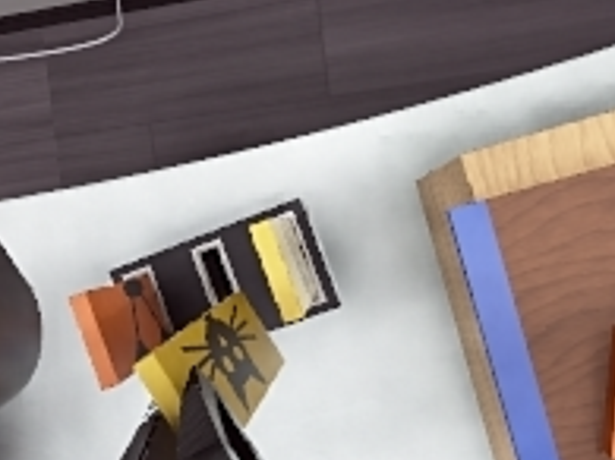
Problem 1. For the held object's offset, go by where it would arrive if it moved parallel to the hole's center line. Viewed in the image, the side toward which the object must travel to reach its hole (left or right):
Left
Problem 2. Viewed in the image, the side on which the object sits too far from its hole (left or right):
Right
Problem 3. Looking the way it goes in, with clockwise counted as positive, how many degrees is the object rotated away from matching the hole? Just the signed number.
-11
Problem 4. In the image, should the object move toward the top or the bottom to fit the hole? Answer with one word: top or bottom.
top
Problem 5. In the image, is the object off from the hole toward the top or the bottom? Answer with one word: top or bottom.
bottom
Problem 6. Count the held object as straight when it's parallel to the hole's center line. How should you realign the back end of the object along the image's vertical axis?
Tilt it up
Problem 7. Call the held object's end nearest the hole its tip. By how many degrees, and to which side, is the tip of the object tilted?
5° to the right
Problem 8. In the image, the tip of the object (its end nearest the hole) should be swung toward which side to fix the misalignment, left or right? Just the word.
left
